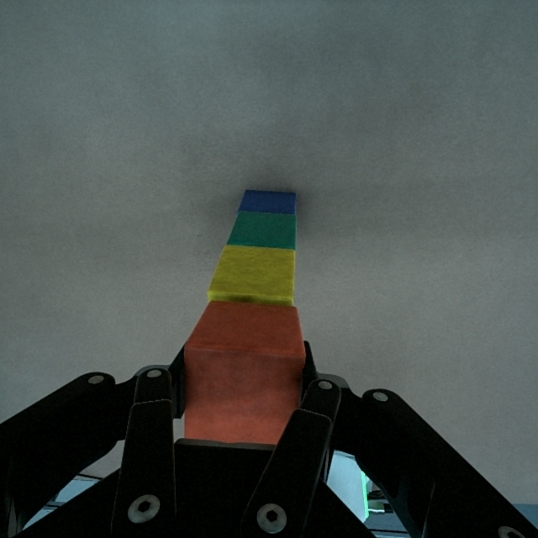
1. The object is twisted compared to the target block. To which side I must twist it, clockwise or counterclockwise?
Counterclockwise
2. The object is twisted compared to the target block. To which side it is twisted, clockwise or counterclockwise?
Clockwise
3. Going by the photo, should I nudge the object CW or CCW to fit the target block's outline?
Nudge it 2° CCW.
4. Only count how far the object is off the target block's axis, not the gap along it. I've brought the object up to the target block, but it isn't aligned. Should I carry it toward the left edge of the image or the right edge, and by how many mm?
The left edge, 2.5 mm
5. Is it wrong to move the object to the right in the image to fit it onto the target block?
Yes
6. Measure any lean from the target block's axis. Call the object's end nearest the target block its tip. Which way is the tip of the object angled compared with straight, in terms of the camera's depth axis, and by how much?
Away from the camera, 24°
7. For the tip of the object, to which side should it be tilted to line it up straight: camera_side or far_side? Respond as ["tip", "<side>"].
["tip", "camera_side"]
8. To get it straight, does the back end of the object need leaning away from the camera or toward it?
Away from the camera
